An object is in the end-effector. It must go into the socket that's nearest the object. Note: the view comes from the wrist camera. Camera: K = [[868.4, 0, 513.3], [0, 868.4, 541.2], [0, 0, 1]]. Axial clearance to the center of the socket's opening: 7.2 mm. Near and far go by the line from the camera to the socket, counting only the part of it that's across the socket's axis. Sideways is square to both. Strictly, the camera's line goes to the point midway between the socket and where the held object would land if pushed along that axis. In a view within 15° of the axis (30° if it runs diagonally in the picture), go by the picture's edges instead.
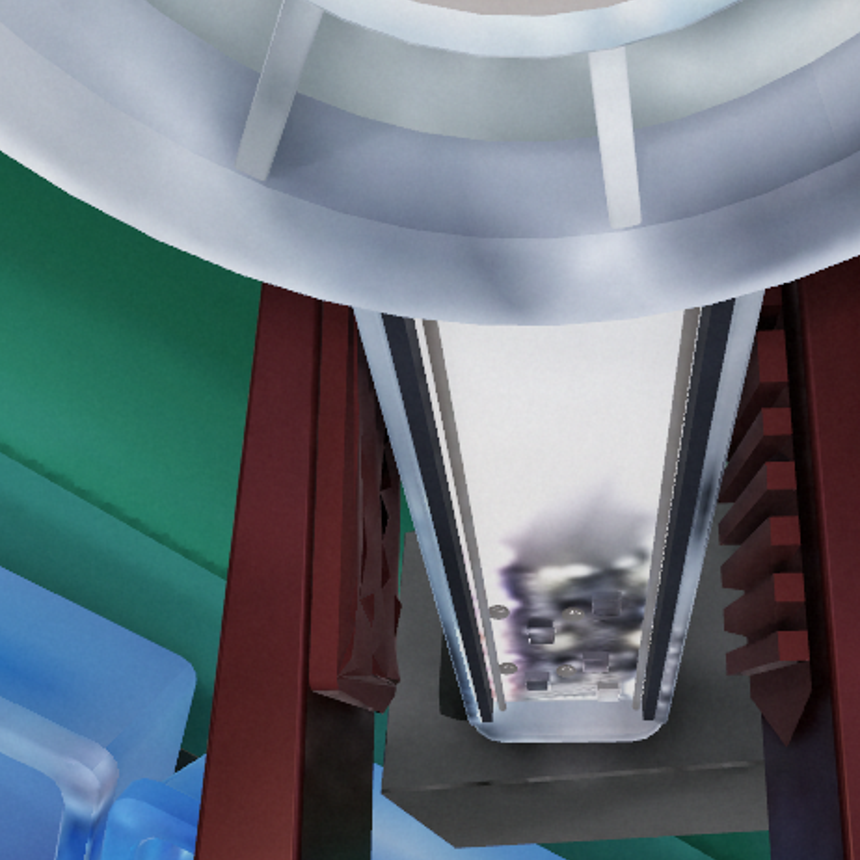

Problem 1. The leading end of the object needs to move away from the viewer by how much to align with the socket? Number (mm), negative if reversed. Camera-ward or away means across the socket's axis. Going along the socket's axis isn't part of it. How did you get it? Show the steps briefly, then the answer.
Leading end at x=566, y=646, socket at x=525, y=625
Gap along the axis ≈ 7.2 mm
Pushed straight in, it lands at x=575, y=664
Its miss has a component of 58.6 px toward the viewer
Scale that way ≈ 5.17 px/mm
Offset = 58.6 / 5.17 = 11.3 mm
Answer: 11.3
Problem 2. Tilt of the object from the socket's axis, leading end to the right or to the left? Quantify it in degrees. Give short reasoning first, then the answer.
Leading end at x=566, y=646
50 mm back along its center line: x=560, y=446
If it were straight, that would be at x=468, y=458
The difference has a component of 85.9 px to the right
At about 8.86 px/mm, that's 85.9 / 8.86 = 9.7 mm
Its tail end leans asin(9.7 / 50) = 11° that way, so its leading end points to the left
Answer: Left, 11°
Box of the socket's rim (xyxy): [436, 533, 617, 724]
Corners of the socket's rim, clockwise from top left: x=447, y=556, x=607, y=533, x=617, y=707, x=436, y=724
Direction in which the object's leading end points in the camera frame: [0.06, 0.55, 0.83]
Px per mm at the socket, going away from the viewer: 4.9
